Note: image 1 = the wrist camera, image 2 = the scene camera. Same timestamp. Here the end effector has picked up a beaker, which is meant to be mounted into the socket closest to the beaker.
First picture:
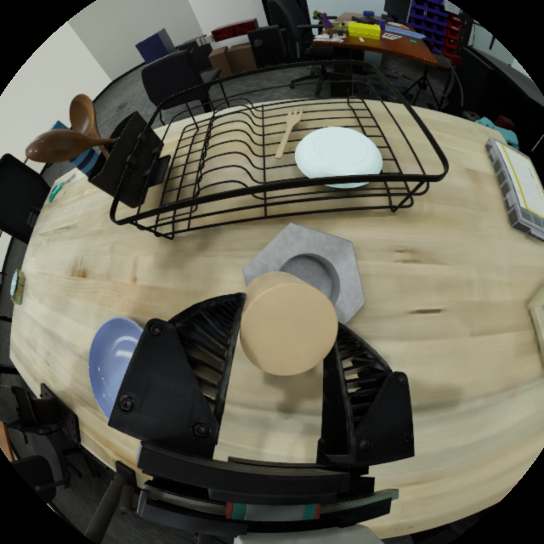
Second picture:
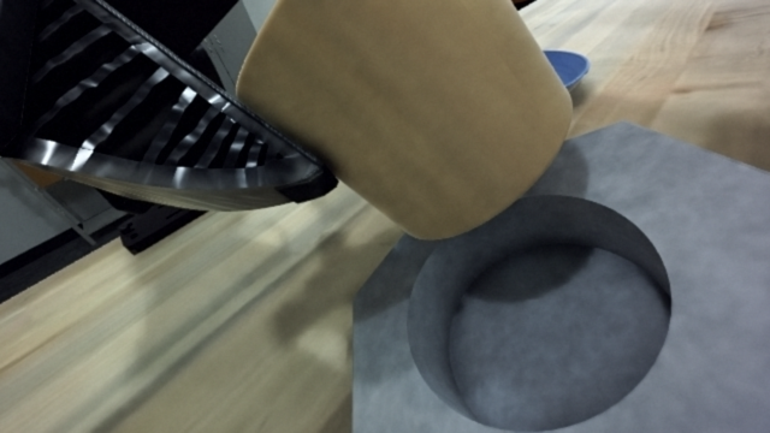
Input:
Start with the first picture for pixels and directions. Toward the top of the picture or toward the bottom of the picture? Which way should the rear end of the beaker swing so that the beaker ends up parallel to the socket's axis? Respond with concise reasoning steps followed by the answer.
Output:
Leading end at [276, 306]
50 mm back along its center line: [288, 329]
If it were straight, that would be at [282, 321]
The difference has a component of 7.8 px toward the bottom of the picture
At about 1.63 px/mm, that's 7.8 / 1.63 = 4.8 mm
Its rear end leans asin(4.8 / 50) = 6° that way, so its leading end points toward the top of the picture
Final answer: up
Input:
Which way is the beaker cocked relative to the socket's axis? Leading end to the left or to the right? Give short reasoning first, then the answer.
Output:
Leading end at [276, 306]
50 mm back along its center line: [288, 329]
If it were straight, that would be at [282, 321]
The difference has a component of 6.0 px to the right
At about 1.69 px/mm, that's 6.0 / 1.69 = 3.6 mm
Its rear end leans asin(3.6 / 50) = 4° that way, so its leading end points to the left
Final answer: left
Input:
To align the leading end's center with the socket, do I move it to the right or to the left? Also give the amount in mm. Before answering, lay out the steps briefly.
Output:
Leading end at [276, 306], socket at [308, 287]
Gap along the axis ≈ 18.5 mm
Pushed straight in, it lands at [274, 303]
Its miss has a component of 33.7 px to the left
Scale that way ≈ 1.11 px/mm
Offset = 33.7 / 1.11 = 30.4 mm
Final answer: right, 30.4 mm
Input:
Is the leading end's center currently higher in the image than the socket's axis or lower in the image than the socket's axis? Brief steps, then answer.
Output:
Leading end at [276, 306], socket at [308, 287]
Gap along the axis ≈ 18.5 mm
Pushed straight in, it lands at [274, 303]
Its miss has a component of 15.3 px toward the bottom of the picture
Scale that way ≈ 1.11 px/mm
Offset = 15.3 / 1.11 = 13.8 mm
Final answer: lower
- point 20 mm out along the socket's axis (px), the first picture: [313, 289]
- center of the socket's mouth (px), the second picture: [505, 286]
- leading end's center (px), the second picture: [469, 159]
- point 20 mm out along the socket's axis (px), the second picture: [465, 240]
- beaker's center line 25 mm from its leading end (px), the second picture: [412, 99]
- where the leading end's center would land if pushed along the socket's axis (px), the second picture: [497, 199]
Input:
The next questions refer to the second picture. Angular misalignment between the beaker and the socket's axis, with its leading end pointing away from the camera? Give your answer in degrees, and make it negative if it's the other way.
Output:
-1
